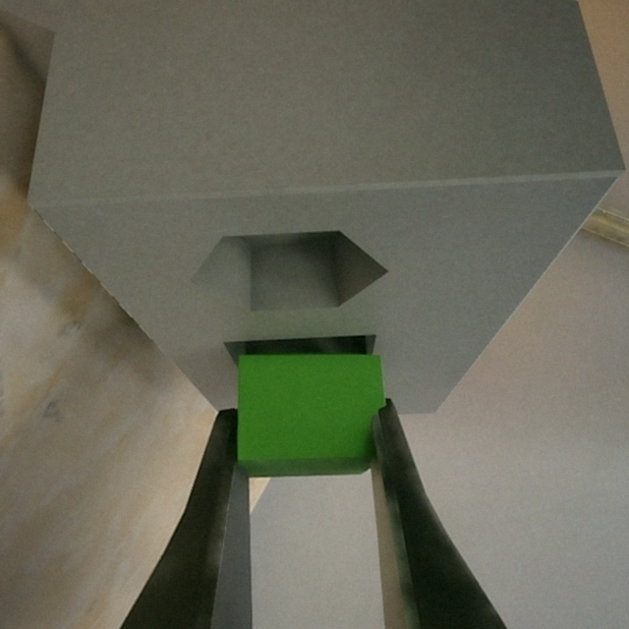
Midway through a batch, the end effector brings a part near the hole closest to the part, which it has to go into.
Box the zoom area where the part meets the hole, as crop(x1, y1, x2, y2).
crop(130, 230, 430, 530)
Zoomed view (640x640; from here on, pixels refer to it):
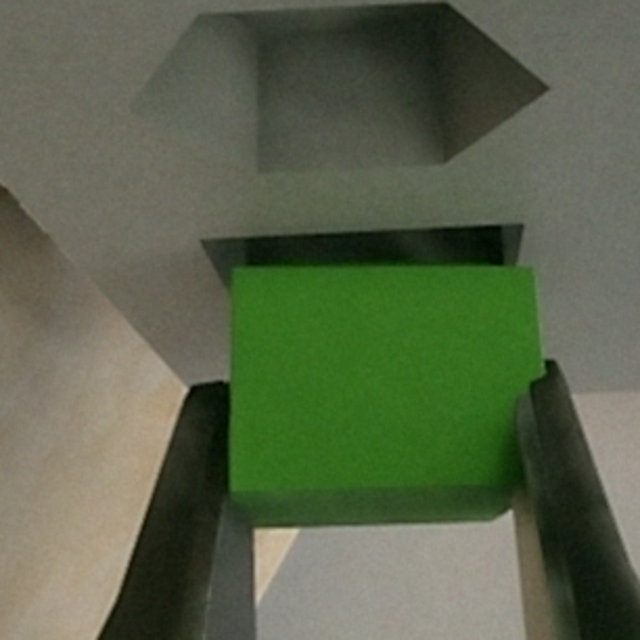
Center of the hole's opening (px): (369, 279)
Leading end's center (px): (369, 296)
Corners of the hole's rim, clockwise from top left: (197, 239), (525, 222), (507, 311), (245, 323)
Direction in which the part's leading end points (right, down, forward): [-0.04, -0.93, 0.38]
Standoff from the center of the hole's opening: 1.6 mm
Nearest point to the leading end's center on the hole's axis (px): (370, 292)
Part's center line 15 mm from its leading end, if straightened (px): (374, 427)

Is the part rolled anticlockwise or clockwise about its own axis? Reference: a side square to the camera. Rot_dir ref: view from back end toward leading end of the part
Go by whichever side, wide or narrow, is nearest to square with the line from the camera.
Clockwise

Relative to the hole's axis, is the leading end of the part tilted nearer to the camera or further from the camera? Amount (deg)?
0.5 degrees further

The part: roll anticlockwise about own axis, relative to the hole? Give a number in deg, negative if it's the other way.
-8.8

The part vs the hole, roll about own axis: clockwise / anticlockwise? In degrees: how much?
8.8 degrees clockwise

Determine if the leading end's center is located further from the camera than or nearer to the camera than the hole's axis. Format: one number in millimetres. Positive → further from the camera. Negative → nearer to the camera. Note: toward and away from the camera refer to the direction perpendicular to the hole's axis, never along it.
1.6

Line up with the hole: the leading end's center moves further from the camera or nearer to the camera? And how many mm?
1.6 mm nearer

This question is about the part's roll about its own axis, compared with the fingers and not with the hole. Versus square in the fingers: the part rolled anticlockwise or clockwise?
Clockwise
